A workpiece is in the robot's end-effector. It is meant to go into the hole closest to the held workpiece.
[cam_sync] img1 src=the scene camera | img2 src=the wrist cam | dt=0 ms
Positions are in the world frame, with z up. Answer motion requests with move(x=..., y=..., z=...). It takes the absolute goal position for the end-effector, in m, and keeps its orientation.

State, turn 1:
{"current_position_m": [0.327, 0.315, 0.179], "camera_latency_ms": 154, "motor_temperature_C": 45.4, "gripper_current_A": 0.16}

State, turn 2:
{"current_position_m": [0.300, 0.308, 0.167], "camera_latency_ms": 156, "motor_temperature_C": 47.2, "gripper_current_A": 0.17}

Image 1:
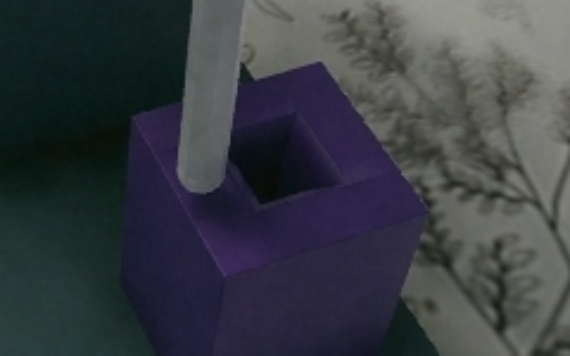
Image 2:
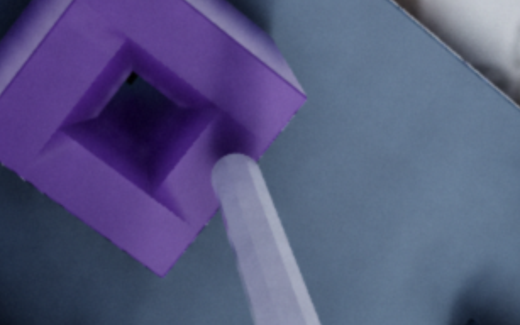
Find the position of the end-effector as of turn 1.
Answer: [0.327, 0.315, 0.179]
